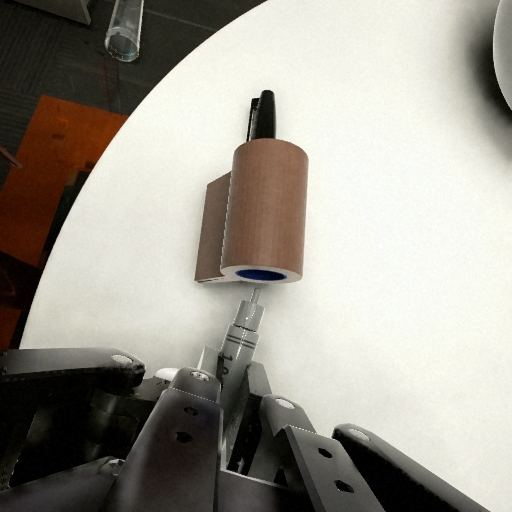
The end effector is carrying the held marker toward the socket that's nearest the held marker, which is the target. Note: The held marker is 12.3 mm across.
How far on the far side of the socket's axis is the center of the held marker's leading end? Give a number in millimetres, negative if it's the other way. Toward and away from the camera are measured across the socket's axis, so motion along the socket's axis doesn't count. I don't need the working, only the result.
2
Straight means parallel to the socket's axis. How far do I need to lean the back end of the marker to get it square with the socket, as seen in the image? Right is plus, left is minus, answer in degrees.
13°
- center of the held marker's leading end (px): (258, 288)
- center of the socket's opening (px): (261, 275)
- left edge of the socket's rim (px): (237, 273)
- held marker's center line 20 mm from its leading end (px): (241, 338)
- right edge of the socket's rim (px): (284, 277)
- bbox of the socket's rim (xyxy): [237, 269, 284, 280]
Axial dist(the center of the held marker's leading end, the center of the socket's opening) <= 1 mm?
no
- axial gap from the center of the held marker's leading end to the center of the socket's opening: 5 mm
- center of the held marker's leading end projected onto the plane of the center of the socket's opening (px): (259, 276)
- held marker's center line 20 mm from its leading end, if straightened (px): (253, 341)
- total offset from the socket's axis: 2 mm
